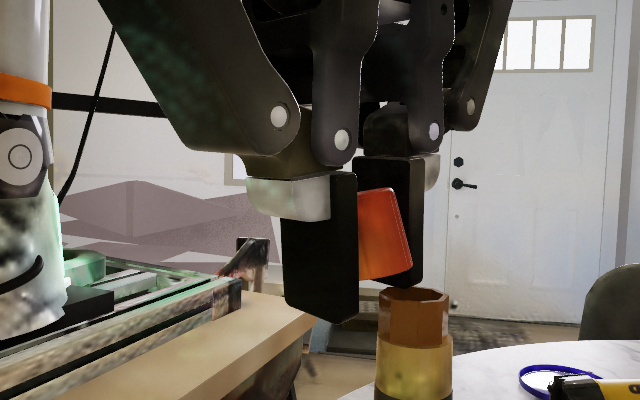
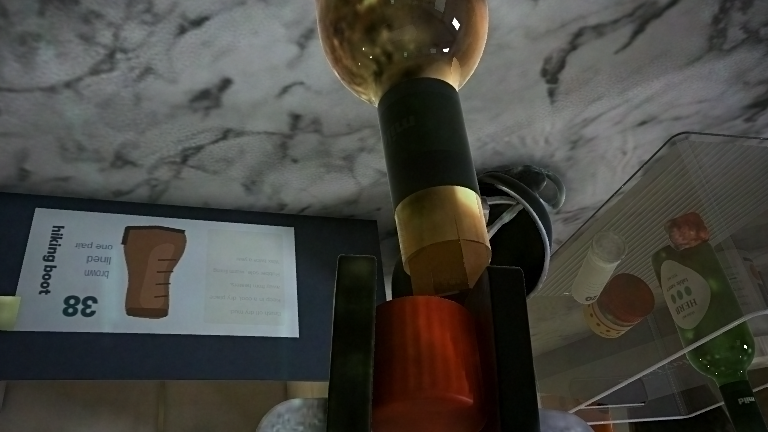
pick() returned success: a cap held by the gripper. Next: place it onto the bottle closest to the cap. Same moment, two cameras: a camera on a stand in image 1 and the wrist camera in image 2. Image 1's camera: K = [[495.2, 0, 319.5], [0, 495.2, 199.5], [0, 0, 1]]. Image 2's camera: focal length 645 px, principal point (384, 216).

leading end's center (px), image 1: (369, 271)
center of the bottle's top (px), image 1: (413, 293)
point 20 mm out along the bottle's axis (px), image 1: (415, 221)
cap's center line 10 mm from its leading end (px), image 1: (363, 234)
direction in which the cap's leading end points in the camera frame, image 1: [0.17, 0.99, 0.02]
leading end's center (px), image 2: (417, 326)
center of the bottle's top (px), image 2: (456, 306)
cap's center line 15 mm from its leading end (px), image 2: (423, 395)
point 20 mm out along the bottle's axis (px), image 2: (474, 397)
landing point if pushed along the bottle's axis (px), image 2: (413, 296)
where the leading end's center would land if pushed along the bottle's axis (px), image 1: (368, 295)
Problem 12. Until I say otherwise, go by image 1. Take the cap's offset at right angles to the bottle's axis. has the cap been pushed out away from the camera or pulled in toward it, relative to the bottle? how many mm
pulled in toward the camera, 4.4 mm
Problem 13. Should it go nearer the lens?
No
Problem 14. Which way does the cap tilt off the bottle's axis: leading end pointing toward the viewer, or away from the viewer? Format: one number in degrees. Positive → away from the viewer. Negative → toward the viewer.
-1
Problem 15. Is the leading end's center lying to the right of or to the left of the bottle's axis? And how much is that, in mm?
12.0 mm left
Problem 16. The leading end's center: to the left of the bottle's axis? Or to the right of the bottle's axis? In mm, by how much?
12.0 mm left
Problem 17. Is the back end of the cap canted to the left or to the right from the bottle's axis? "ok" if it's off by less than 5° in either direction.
left
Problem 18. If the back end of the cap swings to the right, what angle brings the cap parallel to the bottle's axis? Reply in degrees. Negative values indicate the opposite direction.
11
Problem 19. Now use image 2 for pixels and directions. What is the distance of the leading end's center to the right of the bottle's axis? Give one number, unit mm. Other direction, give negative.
-8.8
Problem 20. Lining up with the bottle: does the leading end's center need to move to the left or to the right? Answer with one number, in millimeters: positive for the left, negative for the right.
-8.8
